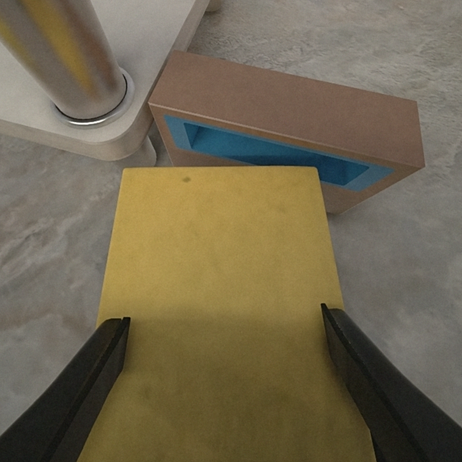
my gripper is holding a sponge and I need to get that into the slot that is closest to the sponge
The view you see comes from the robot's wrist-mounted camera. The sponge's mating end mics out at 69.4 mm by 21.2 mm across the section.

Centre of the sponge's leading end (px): (221, 175)
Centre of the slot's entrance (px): (269, 156)
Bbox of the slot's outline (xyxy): [183, 122, 371, 186]
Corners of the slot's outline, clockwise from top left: (183, 122), (371, 166), (345, 186), (189, 148)
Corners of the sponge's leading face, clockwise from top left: (123, 166), (317, 164), (301, 183), (138, 185)
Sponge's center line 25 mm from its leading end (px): (222, 245)
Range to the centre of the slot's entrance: 11.3 cm
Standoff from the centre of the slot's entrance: 13.8 mm
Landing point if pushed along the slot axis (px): (230, 144)

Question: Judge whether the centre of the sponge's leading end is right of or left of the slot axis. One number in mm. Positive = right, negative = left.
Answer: -16.9

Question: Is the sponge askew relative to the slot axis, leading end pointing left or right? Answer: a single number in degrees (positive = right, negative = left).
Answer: -16

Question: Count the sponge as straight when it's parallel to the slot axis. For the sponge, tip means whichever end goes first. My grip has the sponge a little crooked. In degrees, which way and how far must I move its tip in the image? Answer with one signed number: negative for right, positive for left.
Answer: -16°

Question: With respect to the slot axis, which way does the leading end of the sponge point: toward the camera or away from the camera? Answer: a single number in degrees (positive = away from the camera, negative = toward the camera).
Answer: 1

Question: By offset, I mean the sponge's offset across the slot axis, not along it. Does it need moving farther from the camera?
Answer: Yes.

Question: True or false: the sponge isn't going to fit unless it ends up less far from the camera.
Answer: False
